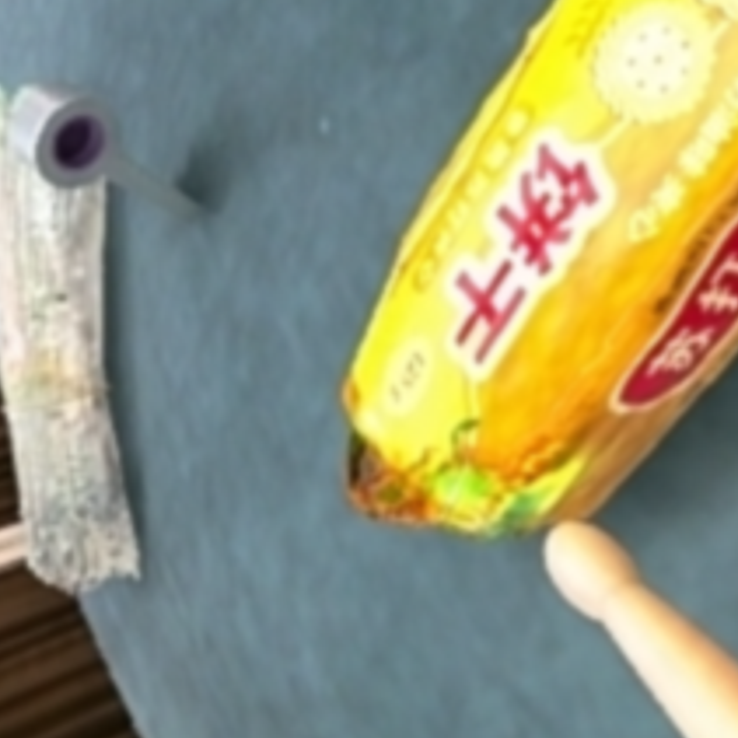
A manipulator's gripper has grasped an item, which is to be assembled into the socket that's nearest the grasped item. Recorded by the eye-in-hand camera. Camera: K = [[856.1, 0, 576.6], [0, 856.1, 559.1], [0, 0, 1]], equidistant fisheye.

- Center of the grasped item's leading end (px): [556, 531]
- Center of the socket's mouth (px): [78, 143]
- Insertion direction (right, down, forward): [-0.73, -0.58, 0.36]
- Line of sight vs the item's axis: 58 deg
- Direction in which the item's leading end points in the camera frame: [-0.59, -0.64, 0.49]

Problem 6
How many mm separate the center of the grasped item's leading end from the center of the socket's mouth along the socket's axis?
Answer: Can't tell exactly at this size: probably 227 to 261 mm. A closer look would settle it.
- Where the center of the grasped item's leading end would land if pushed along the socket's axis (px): [76, 159]

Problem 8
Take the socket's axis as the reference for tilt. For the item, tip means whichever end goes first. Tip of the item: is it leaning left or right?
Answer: Right.

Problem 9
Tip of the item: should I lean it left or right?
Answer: Left.

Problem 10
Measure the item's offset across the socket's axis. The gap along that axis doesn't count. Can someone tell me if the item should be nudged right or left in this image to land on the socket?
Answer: It should be nudged right.

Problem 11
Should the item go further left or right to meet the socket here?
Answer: right

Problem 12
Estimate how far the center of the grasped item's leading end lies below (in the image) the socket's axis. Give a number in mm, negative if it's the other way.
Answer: 5.1
